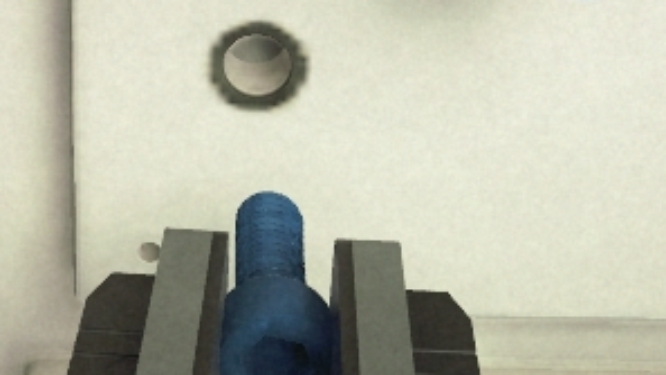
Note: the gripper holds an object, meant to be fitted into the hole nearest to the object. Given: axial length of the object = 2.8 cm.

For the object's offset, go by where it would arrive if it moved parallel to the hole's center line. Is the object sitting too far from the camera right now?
Yes
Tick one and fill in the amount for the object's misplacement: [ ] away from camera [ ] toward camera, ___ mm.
Away from camera, 2.9 mm
